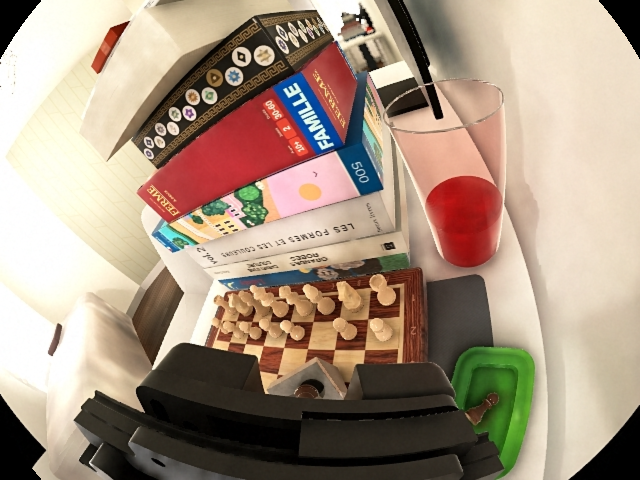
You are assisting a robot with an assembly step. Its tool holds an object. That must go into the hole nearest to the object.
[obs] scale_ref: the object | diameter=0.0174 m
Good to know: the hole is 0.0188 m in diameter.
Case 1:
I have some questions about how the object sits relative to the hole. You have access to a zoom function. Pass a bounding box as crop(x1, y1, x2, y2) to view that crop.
crop(240, 340, 340, 440)
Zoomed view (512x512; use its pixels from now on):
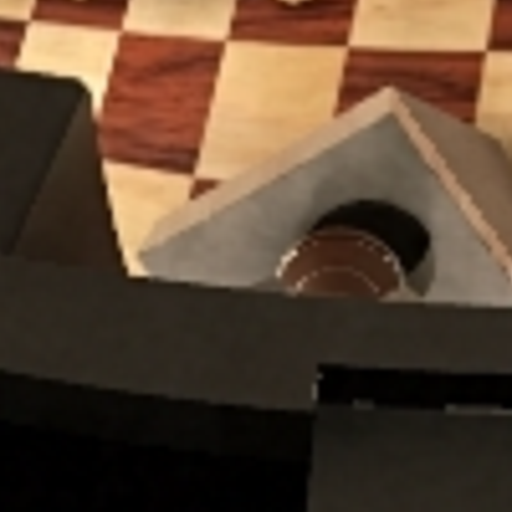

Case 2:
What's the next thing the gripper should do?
Shift the object 3.8 mm right and 2.9 mm closer to the camera. Then slide it straight in.

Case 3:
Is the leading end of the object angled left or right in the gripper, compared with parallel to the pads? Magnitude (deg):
Can't tell exactly from this view: probably between 3° left and 26° right. I'd look again from closer, or from another side.
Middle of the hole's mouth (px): (369, 261)
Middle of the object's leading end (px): (340, 283)
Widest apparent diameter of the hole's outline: 135 px
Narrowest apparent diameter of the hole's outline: 120 px
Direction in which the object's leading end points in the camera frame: [-0.02, 0.29, 0.96]
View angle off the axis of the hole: 18°
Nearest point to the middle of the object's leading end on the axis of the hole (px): (369, 265)
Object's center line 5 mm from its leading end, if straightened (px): (339, 294)
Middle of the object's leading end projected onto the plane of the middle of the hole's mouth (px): (340, 278)
